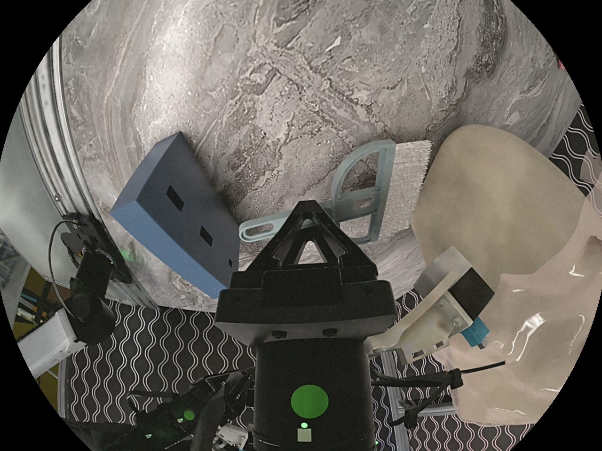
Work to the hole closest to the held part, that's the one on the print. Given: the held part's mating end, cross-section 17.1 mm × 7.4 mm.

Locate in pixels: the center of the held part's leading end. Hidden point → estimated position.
(239, 234)
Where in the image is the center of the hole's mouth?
(206, 236)
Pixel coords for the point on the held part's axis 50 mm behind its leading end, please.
(301, 218)
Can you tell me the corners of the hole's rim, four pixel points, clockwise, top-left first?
(201, 225), (212, 238), (211, 247), (199, 234)
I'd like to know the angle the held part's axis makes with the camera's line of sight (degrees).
76.7°
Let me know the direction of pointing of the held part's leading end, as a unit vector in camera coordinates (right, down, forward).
[-0.97, 0.24, -0.06]
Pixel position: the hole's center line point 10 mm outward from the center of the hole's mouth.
(216, 234)
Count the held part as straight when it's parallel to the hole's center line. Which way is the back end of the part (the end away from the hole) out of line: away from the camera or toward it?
Away from the camera
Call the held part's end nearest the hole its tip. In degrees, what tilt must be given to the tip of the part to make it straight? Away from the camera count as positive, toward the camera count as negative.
+7.9°
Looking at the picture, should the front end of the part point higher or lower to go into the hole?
higher
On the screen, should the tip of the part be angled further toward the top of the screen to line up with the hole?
Yes
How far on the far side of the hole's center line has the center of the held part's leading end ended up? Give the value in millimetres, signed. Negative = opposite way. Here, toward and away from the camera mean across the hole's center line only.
-3.6
